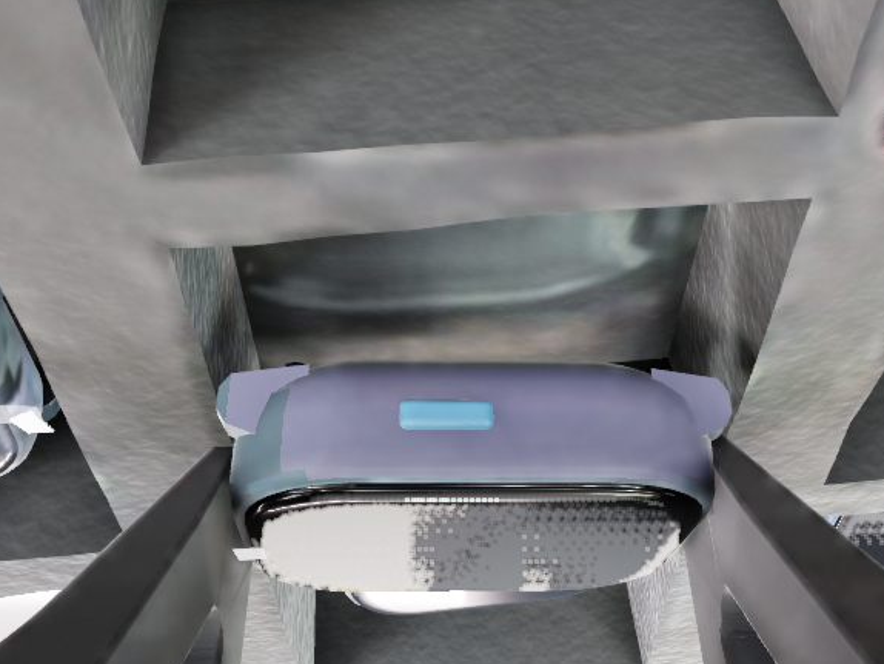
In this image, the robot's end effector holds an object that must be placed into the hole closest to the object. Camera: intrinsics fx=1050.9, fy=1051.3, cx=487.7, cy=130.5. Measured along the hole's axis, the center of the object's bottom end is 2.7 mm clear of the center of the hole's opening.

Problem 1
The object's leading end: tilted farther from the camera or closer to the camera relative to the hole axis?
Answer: Closer

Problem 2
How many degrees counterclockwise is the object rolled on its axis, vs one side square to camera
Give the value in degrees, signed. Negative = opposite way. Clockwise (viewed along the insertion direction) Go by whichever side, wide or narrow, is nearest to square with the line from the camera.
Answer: -5

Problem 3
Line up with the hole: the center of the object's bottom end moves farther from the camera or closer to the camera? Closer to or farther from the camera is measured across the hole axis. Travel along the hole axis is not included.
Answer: Farther

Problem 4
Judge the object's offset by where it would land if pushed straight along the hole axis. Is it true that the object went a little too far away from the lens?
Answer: No

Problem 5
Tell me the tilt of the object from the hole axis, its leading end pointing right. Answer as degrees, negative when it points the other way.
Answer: 5

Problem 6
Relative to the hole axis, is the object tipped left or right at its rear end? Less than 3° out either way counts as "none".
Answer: Left
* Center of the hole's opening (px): [491, 393]
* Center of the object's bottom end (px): [468, 411]
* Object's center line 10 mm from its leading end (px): [469, 507]
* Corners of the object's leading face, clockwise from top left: [271, 344], [683, 349], [619, 462], [291, 461]
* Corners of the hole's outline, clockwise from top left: [163, 236], [817, 194], [706, 496], [254, 537]
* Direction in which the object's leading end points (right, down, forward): [-0.03, -0.81, 0.59]
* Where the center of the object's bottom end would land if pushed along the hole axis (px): [465, 388]
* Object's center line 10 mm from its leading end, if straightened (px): [477, 501]
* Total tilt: 10°
